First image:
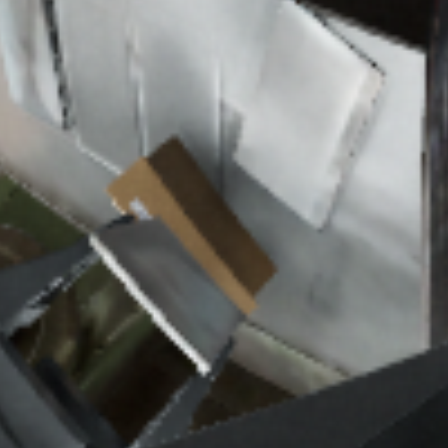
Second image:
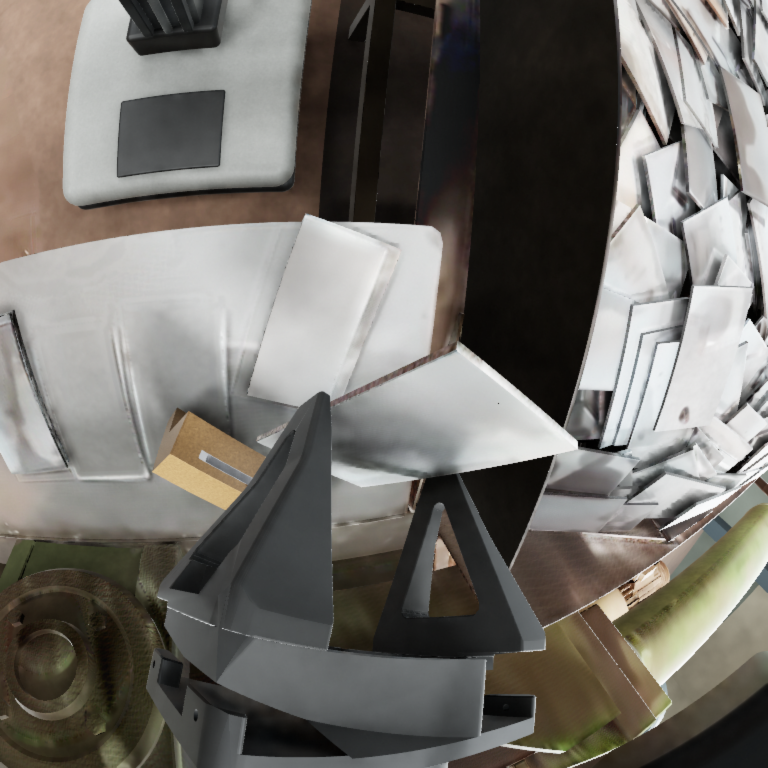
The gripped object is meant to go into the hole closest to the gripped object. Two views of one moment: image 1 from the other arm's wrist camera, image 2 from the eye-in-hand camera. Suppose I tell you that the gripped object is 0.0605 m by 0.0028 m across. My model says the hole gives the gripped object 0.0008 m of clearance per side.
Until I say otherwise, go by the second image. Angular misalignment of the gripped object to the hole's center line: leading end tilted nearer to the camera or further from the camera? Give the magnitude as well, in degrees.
Further, 15°
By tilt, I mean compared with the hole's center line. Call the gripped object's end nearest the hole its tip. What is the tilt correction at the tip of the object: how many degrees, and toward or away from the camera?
15° toward the camera
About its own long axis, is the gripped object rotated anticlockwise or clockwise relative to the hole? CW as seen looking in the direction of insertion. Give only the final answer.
Anticlockwise
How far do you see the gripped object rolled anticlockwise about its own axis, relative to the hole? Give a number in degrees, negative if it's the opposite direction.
3
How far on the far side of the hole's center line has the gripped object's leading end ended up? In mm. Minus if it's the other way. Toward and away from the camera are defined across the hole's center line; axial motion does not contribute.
9.6
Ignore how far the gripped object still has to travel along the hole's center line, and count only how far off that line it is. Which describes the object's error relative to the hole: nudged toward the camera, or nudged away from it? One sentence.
It's nudged away from the camera.
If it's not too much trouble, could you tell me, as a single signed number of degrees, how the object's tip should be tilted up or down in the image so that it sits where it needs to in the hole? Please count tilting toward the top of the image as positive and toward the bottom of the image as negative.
-6°
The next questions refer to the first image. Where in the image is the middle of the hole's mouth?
(176, 259)
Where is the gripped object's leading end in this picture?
(200, 268)
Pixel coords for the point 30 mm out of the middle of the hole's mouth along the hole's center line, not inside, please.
(180, 260)
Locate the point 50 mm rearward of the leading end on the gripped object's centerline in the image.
(180, 281)
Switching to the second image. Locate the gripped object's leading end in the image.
(313, 464)
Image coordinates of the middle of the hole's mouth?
(257, 485)
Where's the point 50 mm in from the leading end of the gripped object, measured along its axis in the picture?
(377, 448)
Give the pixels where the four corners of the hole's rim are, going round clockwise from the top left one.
(208, 454), (303, 504), (302, 511), (205, 461)
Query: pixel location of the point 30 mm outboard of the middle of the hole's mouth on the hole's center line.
(289, 469)
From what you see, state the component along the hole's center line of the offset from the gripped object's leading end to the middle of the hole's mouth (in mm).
36.1 mm
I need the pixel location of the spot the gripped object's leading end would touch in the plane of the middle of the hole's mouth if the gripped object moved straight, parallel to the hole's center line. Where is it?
(272, 483)
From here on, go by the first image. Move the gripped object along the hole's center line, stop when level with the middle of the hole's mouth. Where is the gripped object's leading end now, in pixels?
(194, 266)
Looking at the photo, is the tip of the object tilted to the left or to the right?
To the right.
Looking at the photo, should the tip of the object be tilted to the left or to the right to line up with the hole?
To the left.
